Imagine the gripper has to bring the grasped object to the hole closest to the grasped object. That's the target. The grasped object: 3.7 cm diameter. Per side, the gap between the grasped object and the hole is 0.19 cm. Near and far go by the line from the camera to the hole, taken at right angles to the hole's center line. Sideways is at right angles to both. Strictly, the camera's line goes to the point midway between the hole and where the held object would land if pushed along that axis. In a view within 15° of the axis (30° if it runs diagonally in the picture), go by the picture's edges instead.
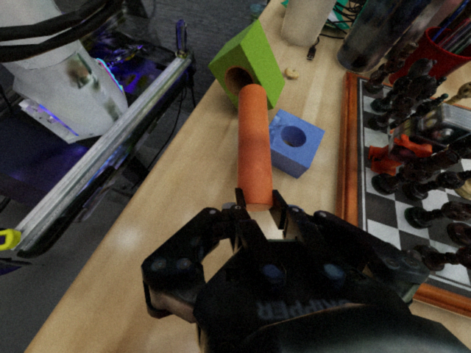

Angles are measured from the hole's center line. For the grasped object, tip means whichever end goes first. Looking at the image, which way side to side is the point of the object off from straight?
Left

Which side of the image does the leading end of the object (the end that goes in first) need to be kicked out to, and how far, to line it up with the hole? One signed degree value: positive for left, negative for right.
-21°

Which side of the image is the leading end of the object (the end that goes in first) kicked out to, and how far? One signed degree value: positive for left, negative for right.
21°

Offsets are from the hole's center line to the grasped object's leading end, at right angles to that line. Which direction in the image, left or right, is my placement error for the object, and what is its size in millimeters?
Right, 23.8 mm

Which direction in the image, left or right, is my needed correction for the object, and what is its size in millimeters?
Left, 23.8 mm

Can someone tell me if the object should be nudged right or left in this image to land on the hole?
It should be nudged left.
